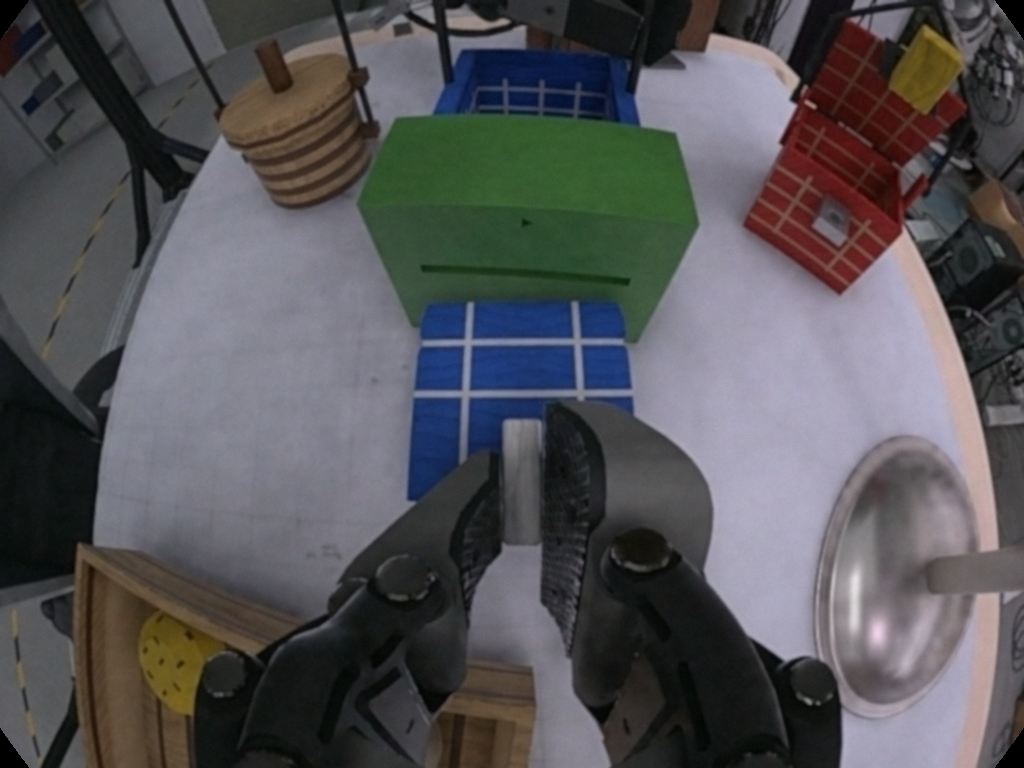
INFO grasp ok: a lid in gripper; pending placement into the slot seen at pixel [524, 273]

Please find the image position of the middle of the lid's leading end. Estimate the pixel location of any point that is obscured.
(522,303)

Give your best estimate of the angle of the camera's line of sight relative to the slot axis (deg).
54.2°

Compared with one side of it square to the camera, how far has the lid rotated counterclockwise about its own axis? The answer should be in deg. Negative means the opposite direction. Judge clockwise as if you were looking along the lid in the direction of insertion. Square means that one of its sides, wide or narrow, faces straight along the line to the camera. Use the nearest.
0.4

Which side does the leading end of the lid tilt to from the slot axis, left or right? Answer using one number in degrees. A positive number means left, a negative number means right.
4.7

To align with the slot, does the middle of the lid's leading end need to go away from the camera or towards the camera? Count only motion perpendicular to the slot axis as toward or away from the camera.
towards

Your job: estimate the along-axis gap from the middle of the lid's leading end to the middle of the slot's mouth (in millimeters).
5.0 mm

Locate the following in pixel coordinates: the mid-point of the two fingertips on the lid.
(521,461)

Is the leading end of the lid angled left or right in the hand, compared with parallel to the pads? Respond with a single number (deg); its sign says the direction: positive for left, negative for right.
-0.4

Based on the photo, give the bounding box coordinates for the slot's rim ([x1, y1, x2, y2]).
[419, 264, 631, 286]

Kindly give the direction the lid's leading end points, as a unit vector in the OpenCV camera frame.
[0.01, -0.93, 0.36]

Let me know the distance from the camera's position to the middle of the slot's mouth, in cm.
14.2 cm

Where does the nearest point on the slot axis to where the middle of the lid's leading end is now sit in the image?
(523,285)
